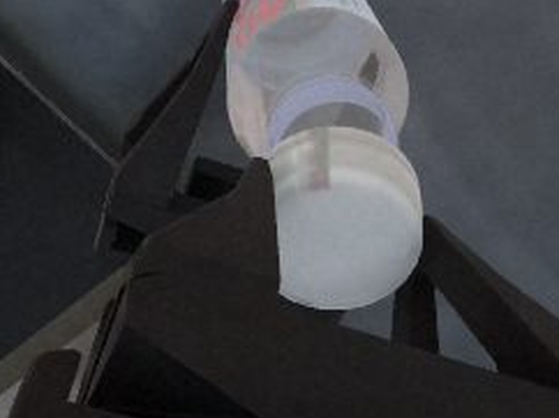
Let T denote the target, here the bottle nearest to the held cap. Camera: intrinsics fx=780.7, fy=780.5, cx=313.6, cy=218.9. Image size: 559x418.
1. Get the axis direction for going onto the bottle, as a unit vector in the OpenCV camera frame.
[-0.11, -0.50, 0.86]
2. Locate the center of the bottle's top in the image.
(335, 157)
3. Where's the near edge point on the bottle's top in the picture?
(319, 99)
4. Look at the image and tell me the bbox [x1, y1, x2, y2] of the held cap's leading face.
[249, 123, 419, 263]
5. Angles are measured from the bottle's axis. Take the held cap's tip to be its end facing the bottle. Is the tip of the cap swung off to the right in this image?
Yes.
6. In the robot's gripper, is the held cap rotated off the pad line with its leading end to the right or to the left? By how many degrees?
0 degrees
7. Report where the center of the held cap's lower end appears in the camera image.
(334, 197)
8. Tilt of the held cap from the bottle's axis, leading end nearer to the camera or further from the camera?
nearer
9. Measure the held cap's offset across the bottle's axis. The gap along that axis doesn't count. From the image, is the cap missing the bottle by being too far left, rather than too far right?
Yes
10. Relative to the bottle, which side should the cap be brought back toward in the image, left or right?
Right
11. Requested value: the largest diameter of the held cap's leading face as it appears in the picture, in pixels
170
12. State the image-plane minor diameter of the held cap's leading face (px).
139
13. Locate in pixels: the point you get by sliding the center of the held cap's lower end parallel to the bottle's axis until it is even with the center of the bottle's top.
(323, 158)
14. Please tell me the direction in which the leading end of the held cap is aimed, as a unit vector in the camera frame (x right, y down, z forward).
[0.01, -0.60, 0.80]
